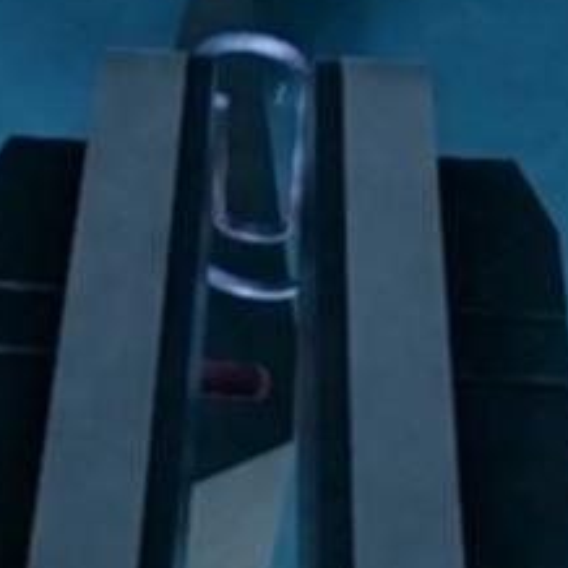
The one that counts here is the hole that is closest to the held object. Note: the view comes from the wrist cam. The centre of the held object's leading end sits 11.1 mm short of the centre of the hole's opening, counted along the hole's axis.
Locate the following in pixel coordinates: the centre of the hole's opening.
(193, 376)

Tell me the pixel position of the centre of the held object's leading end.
(250, 292)

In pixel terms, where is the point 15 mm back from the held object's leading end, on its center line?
(256, 170)

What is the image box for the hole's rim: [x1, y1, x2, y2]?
[123, 355, 261, 398]

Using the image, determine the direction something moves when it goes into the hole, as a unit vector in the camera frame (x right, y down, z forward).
[-0.04, 0.68, 0.73]

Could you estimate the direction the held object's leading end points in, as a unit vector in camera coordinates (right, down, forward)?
[0.01, 0.68, 0.73]

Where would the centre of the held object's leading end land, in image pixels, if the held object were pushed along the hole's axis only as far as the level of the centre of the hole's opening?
(239, 371)

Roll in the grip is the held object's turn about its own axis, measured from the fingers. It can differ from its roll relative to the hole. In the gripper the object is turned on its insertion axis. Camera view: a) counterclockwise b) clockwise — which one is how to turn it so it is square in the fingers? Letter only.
a

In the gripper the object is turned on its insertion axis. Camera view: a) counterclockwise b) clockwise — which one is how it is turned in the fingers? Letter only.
b

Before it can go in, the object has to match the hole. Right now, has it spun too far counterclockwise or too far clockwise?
clockwise

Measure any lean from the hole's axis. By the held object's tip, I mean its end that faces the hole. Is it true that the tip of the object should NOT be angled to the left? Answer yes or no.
no

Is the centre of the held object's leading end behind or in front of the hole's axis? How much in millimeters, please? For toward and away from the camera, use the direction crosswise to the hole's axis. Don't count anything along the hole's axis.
0.9 mm behind

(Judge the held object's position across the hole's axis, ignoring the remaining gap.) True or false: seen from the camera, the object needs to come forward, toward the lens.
True

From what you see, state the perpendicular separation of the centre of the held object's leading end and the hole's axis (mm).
3.4
